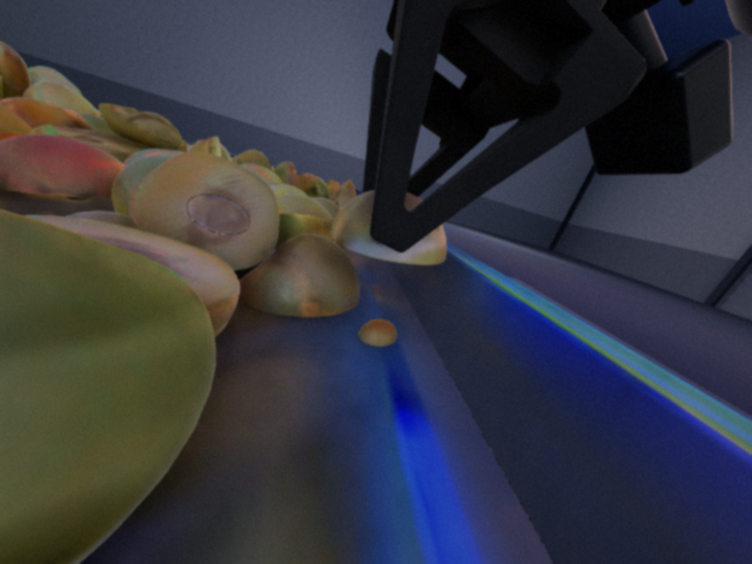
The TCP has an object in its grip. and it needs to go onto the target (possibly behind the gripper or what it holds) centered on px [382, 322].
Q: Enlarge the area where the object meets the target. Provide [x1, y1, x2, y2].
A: [280, 180, 450, 350]
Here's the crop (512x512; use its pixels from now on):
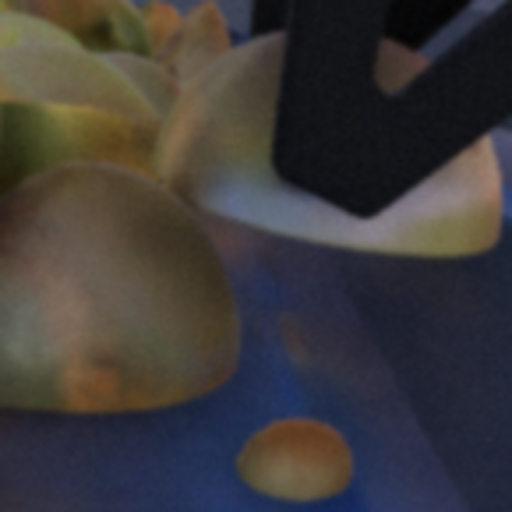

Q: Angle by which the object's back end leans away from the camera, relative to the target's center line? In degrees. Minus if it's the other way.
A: -1

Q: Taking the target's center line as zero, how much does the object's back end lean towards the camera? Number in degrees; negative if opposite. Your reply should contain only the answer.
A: 1

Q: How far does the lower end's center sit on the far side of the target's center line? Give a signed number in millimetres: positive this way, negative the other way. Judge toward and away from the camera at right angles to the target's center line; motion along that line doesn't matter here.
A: 1.8

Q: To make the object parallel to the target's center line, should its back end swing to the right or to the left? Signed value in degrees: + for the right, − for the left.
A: 4

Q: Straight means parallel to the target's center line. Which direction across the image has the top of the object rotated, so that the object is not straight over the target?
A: Left

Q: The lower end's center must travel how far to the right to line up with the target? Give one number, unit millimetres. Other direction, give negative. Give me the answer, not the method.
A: 9.0

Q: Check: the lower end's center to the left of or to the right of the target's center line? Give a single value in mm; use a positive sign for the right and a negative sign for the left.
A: -9.0
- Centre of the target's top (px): (308, 428)
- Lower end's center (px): (323, 198)
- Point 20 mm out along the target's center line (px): (340, 328)
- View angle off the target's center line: 61°
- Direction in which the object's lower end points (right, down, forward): [-0.19, 0.91, 0.36]

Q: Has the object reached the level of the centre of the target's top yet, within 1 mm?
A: No
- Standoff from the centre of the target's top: 40.0 mm
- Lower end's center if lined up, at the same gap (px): (376, 216)
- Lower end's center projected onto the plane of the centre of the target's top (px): (261, 408)
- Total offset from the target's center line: 9.2 mm
